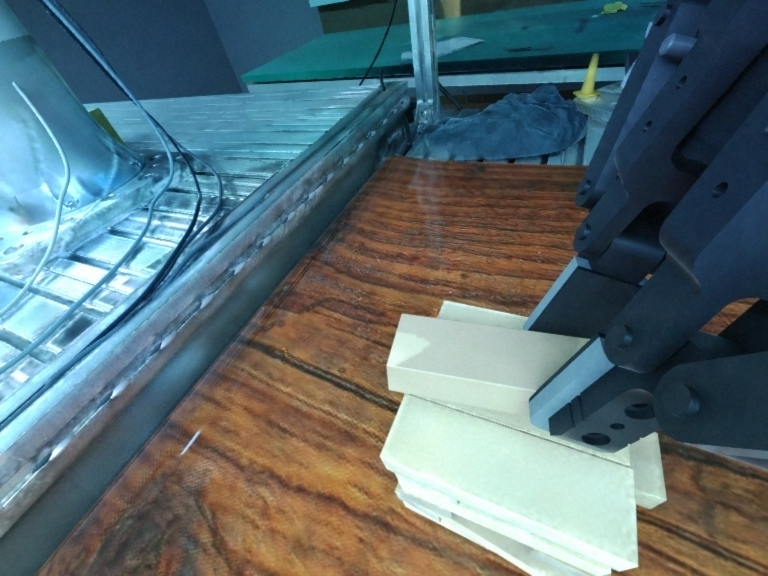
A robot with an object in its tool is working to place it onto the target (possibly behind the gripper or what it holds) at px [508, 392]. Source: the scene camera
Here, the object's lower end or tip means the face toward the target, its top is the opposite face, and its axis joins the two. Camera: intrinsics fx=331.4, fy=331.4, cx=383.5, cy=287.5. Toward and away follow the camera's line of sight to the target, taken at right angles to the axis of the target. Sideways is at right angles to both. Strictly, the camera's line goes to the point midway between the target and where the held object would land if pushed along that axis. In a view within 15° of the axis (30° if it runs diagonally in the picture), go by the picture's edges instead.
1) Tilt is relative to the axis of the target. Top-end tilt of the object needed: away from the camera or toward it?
The top end needs tilting 7° toward the camera.

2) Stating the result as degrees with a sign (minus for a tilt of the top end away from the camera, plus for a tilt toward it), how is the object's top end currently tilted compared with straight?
-7°

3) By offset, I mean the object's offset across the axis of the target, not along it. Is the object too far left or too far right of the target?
left

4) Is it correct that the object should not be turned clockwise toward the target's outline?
No

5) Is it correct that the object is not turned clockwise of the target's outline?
Yes

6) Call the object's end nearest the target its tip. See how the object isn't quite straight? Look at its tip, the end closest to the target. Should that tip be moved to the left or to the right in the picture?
Right
